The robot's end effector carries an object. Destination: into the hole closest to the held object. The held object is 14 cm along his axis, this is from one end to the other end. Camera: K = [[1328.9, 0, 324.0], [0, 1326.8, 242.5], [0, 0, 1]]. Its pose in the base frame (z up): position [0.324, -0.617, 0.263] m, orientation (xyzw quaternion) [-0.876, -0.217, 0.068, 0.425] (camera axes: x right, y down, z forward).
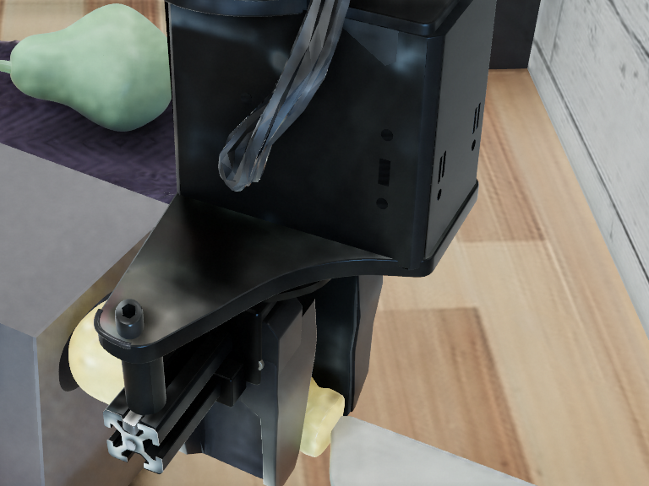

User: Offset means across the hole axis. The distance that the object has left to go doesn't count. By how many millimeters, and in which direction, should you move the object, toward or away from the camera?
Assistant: 11.3 mm away from the camera

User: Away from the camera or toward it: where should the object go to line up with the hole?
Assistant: Away from it

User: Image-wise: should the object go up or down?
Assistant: Down

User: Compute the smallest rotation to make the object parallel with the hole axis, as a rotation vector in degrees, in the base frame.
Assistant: [0, -2, 0]

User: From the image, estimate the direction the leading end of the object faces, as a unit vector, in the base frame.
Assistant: [-1.00, 0.00, 0.03]

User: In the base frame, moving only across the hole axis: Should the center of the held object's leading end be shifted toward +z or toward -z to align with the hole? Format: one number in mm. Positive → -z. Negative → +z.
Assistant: 9.3

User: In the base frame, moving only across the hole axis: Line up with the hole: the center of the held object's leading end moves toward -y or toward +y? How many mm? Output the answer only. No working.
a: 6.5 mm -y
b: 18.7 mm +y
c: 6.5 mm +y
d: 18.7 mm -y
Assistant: c

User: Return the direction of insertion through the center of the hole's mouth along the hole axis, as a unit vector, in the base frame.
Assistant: [-1.00, 0.00, 0.00]

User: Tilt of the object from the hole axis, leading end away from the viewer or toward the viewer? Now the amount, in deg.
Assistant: Toward, 1°

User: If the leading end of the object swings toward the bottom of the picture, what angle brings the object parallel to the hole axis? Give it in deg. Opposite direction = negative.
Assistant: 1

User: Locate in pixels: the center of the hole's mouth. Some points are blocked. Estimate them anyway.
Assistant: [95, 339]

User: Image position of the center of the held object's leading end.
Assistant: [81, 328]

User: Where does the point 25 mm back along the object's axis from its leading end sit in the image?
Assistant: [184, 372]

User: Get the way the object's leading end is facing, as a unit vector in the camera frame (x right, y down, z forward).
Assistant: [-0.89, -0.35, 0.28]

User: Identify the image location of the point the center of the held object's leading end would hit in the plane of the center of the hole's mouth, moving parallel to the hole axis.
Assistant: [75, 325]
